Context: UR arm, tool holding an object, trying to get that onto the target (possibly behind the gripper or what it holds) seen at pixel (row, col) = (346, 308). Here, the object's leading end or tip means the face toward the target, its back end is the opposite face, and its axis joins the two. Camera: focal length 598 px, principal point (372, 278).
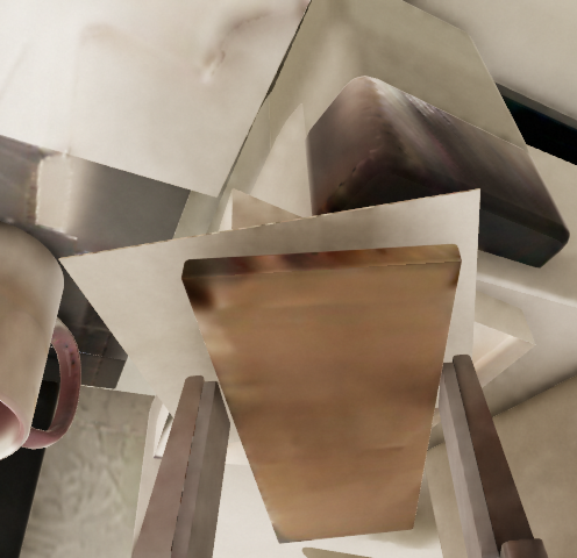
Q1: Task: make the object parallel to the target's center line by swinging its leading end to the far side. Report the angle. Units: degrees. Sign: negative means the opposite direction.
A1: -1
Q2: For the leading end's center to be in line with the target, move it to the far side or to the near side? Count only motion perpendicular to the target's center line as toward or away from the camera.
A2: near side
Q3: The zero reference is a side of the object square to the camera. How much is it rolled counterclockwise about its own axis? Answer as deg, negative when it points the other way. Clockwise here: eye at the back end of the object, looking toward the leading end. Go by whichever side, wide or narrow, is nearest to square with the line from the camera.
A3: 2
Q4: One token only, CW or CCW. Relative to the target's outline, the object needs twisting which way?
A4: CCW
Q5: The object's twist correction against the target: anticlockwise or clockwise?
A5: The twist correction is anticlockwise.
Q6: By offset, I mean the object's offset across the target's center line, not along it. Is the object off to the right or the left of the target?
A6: It's off to the right.
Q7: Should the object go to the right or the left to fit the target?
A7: It should go to the left.
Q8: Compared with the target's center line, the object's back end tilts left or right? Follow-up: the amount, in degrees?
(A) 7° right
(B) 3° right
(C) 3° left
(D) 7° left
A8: C
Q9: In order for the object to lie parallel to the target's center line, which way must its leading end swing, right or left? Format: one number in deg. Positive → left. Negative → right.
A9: 3
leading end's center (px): (339, 428)
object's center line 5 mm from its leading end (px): (340, 444)
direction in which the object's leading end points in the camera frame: [-0.07, -0.73, 0.68]
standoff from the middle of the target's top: 2.40 cm
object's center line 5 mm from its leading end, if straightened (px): (341, 444)
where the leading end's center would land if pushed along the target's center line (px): (332, 357)
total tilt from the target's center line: 4°
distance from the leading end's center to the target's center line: 0.99 cm
